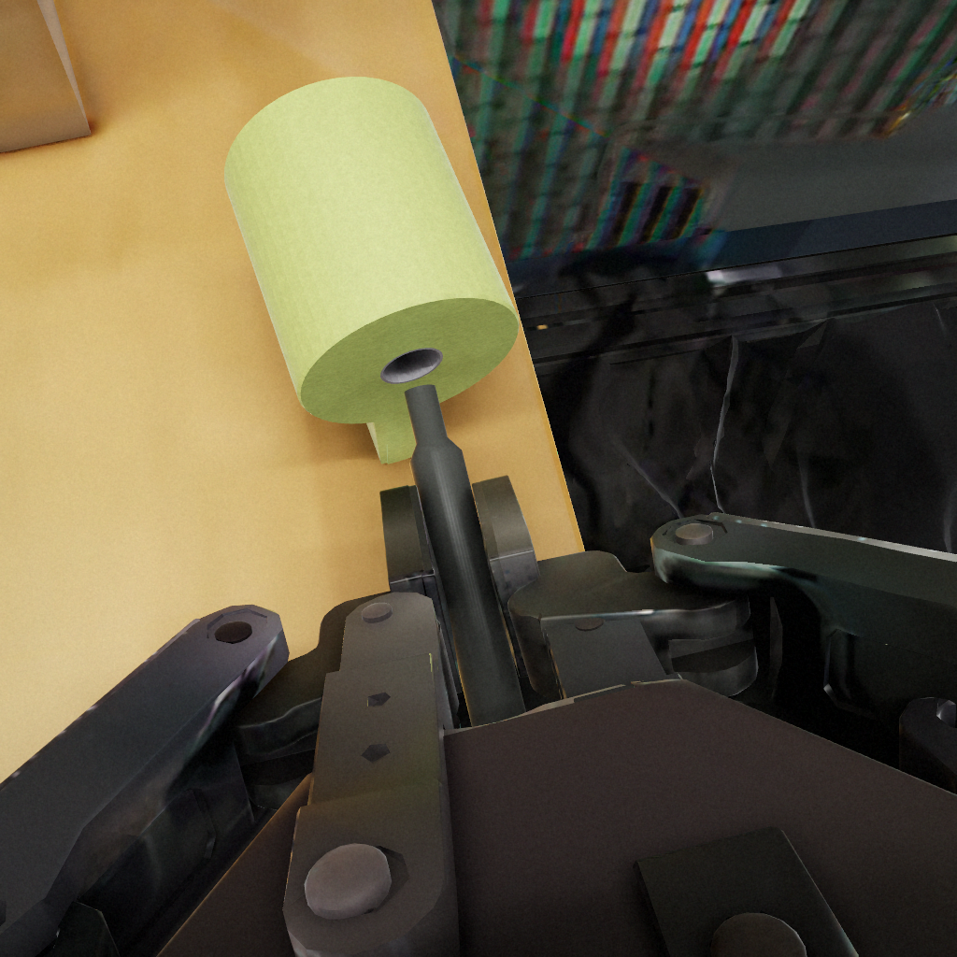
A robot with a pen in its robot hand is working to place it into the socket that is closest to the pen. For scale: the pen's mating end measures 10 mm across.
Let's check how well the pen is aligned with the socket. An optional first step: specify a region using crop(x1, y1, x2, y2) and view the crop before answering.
crop(270, 280, 530, 540)
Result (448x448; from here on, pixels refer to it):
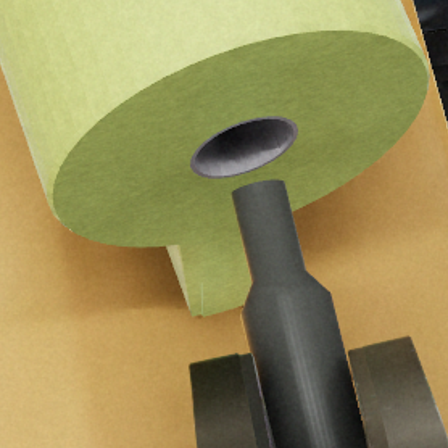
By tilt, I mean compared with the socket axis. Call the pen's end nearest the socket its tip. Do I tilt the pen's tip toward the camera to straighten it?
No.
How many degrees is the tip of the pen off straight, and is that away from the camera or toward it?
10.8°, toward the camera
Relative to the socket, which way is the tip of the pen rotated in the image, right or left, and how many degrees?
Right, 7.7 degrees
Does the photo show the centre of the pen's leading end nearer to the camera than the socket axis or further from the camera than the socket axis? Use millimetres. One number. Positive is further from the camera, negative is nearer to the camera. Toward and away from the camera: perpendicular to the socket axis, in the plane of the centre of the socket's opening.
-0.6
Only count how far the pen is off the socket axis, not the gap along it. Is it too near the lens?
Yes
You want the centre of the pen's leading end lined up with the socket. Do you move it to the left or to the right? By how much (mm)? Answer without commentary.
Right, 0.3 mm
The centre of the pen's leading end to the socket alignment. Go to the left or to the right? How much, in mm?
Right, 0.3 mm
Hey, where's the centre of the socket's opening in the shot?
(244, 148)
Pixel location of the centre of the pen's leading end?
(257, 188)
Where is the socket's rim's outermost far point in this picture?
(252, 168)
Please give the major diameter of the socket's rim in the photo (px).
105 px
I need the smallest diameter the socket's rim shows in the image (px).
46 px
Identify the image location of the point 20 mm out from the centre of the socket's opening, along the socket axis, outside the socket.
(307, 308)
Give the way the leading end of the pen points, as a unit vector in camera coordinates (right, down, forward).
[-0.24, -0.96, 0.12]
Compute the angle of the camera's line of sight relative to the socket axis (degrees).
64.3 deg
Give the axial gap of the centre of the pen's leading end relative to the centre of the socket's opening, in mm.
5.3 mm
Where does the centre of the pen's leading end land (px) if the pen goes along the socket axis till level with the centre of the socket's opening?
(241, 146)
